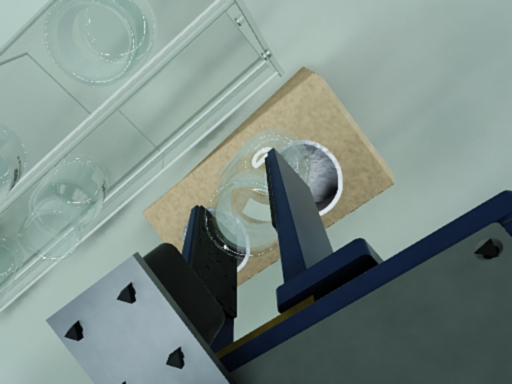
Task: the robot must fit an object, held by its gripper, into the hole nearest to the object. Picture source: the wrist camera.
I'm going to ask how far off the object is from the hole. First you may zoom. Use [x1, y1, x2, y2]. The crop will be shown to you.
[180, 80, 400, 300]
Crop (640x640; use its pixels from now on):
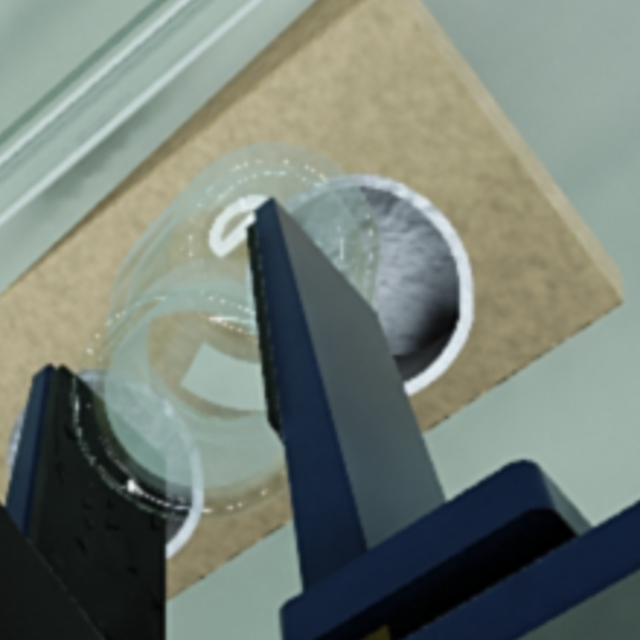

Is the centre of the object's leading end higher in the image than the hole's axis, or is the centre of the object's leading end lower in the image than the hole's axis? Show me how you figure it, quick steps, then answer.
Leading end at [275, 245], hole at [356, 291]
Gap along the axis ≈ 15.3 mm
Pushed straight in, it lands at [291, 236]
Its miss has a component of 52.0 px up in the image
Scale that way ≈ 4.55 px/mm
Offset = 52.0 / 4.55 = 11.4 mm
=> higher

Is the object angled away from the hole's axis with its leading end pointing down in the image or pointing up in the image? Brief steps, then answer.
Leading end at [275, 245]
50 mm back along its center line: [235, 321]
If it were straight, that would be at [204, 286]
The difference has a component of 34.1 px down in the image
At about 5.79 px/mm, that's 34.1 / 5.79 = 5.9 mm
Its rear end leans asin(5.9 / 50) = 7° that way, so its leading end points up in the image
=> up
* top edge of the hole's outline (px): [359, 186]
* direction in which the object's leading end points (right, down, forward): [0.17, -0.32, 0.93]
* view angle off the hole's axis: 14°
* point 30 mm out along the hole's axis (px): [329, 317]
